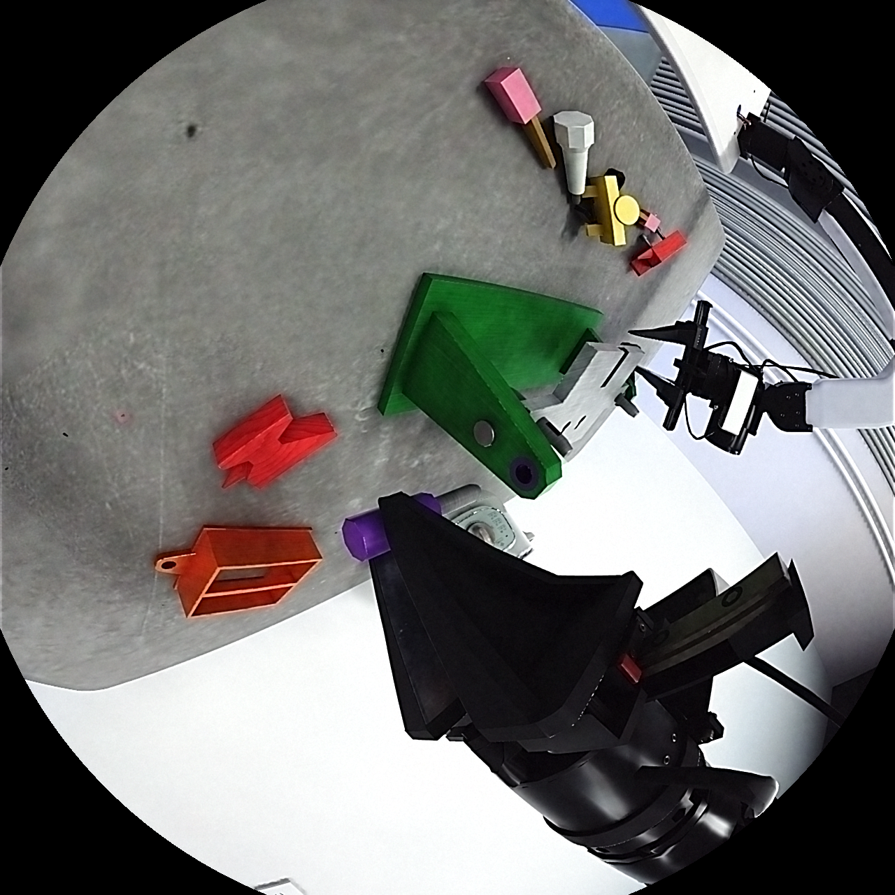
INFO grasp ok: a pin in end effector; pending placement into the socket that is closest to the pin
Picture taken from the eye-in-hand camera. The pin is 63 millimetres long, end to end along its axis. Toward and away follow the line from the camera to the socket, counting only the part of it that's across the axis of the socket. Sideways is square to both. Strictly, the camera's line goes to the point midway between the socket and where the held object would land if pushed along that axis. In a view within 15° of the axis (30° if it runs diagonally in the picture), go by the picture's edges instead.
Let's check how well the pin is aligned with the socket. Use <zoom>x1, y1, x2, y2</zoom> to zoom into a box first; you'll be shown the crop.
<zoom>410, 400, 550, 540</zoom>
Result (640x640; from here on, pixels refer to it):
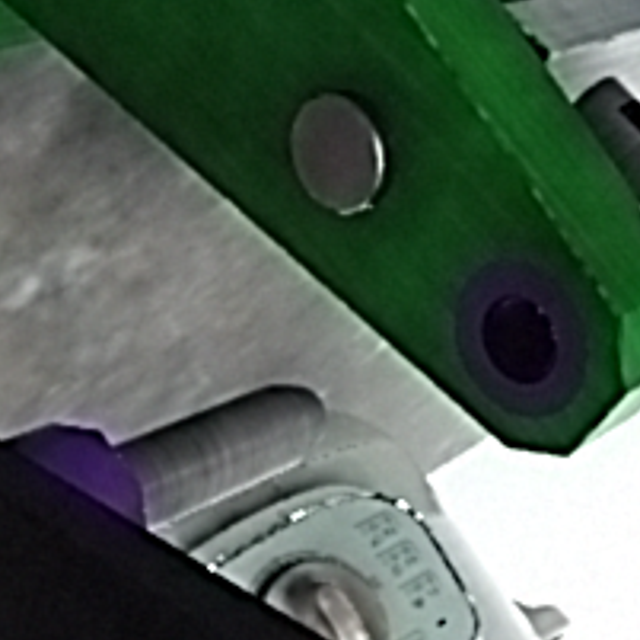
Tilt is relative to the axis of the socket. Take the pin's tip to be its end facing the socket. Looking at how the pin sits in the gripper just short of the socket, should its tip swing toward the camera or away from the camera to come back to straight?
Its tip should swing 7° toward the camera.
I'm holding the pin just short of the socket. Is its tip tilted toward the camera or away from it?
Away from the camera.
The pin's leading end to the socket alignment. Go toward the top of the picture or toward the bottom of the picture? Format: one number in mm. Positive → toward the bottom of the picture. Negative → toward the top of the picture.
+3
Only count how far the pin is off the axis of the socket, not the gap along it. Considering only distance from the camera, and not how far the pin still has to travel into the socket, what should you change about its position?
Move it closer to the camera
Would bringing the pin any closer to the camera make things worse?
No
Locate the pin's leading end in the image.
[305, 414]
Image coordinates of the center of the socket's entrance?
[519, 339]
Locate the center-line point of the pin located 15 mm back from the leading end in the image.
[201, 458]
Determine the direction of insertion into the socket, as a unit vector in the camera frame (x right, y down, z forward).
[0.74, -0.23, 0.63]
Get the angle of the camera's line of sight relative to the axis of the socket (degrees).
41
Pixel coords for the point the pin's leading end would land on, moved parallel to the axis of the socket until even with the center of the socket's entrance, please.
[499, 323]
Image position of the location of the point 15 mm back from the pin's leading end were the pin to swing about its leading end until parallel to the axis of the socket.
[190, 466]
